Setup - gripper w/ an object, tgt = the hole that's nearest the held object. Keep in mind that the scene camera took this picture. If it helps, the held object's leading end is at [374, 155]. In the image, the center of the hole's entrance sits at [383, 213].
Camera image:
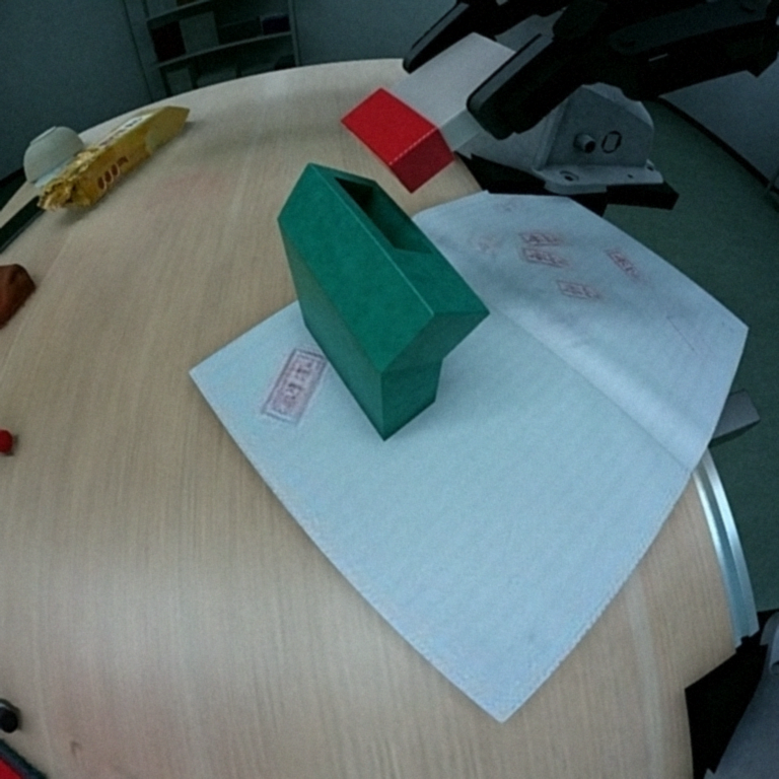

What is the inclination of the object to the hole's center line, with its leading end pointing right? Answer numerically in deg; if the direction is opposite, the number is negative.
-14
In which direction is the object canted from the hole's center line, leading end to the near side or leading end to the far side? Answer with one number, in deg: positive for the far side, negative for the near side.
-15
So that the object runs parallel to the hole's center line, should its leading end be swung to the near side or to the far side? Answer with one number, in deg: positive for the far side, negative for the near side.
+15
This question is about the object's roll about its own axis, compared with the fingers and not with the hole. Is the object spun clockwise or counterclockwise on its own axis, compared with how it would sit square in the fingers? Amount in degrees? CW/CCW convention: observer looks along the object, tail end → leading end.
0°
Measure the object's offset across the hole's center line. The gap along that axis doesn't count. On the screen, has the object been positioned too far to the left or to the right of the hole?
It has been positioned too far to the left.
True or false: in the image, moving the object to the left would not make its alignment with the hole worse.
False
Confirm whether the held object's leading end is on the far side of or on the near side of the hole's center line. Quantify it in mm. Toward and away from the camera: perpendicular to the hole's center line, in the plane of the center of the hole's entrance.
7.8 mm to the far side
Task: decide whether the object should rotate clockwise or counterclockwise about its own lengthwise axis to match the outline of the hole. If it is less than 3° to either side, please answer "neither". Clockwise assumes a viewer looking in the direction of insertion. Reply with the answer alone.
counterclockwise
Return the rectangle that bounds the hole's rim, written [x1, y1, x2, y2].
[332, 176, 434, 254]
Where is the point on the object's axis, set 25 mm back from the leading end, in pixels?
[426, 113]
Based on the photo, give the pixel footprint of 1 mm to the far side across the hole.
0.9
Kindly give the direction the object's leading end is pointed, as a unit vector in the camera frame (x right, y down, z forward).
[-0.75, 0.58, 0.31]
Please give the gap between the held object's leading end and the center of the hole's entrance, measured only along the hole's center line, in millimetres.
14.8
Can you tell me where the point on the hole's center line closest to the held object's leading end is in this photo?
[406, 182]
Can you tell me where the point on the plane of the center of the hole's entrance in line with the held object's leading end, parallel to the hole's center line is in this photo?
[352, 186]
